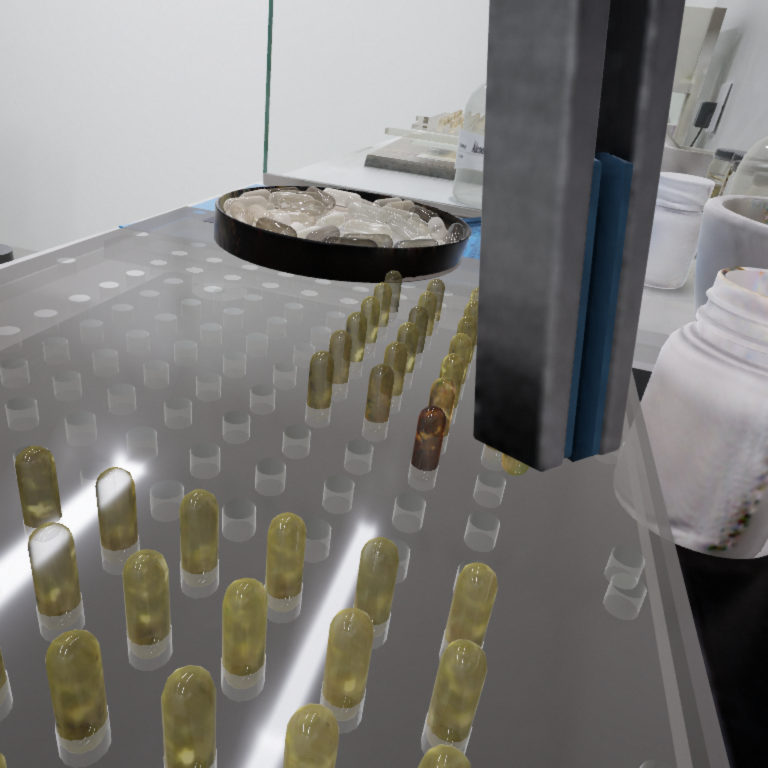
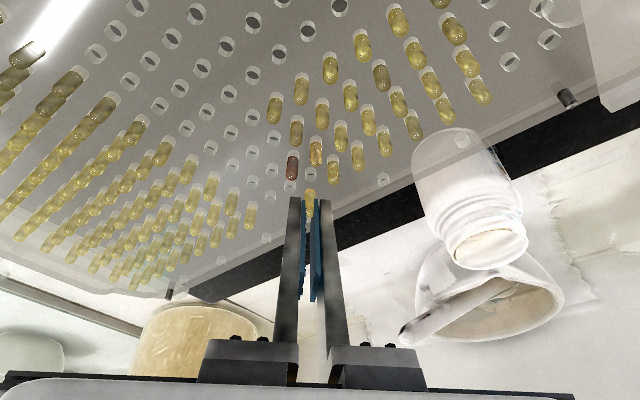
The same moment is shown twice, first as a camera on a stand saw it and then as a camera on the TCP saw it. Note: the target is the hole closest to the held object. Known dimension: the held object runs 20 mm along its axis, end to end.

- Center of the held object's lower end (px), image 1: (512, 473)
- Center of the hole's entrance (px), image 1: (491, 479)
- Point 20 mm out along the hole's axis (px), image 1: (510, 400)
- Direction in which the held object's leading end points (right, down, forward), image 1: [-0.12, 0.89, 0.45]
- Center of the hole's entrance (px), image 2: (310, 177)
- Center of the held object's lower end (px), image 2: (310, 189)
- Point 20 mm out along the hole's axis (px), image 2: (309, 203)
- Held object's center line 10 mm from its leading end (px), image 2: (309, 202)
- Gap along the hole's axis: 4.7 mm
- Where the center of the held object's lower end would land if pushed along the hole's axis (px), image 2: (310, 184)
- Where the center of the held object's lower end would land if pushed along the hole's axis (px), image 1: (508, 491)

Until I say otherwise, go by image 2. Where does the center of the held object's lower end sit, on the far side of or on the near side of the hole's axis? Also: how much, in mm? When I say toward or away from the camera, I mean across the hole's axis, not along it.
5.1 mm to the far side

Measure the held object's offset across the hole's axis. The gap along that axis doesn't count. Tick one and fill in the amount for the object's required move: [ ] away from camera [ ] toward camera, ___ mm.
Toward camera, 5.1 mm
